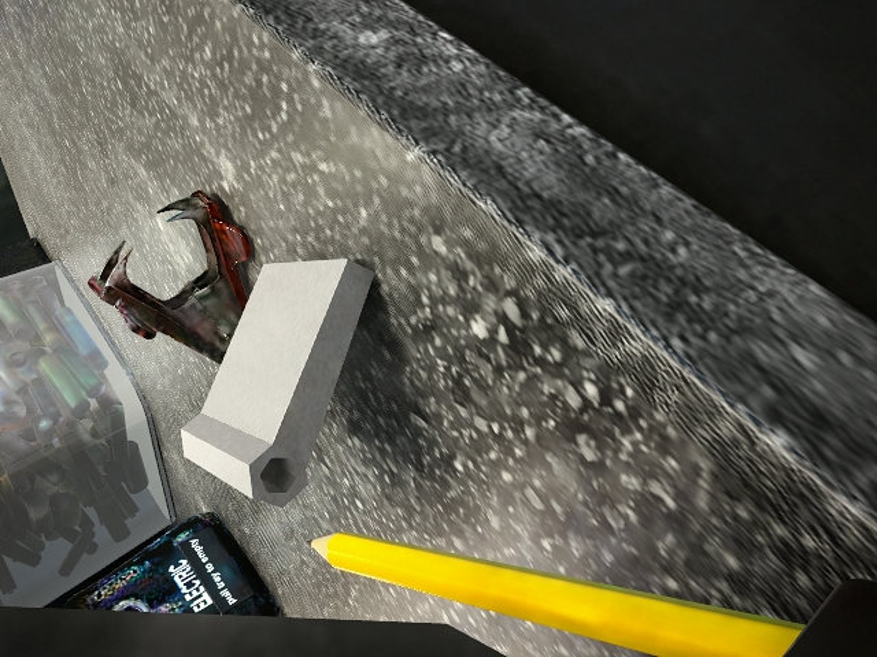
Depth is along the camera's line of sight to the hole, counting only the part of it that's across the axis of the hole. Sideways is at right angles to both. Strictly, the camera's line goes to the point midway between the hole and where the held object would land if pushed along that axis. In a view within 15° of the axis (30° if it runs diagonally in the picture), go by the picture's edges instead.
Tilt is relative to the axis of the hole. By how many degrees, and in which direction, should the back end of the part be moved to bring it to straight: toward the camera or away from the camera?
2°, toward the camera

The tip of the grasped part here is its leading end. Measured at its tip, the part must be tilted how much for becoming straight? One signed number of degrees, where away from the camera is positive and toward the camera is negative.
+2°

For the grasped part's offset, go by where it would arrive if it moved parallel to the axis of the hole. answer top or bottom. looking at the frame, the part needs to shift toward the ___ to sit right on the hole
top

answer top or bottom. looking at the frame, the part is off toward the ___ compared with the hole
bottom

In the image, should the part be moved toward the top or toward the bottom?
Top

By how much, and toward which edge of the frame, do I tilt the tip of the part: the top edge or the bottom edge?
9° toward the top edge

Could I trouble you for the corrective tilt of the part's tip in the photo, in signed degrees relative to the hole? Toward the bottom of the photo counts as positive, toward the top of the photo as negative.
-9°

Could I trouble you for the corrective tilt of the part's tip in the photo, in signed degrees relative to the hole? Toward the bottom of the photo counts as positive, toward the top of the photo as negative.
-9°
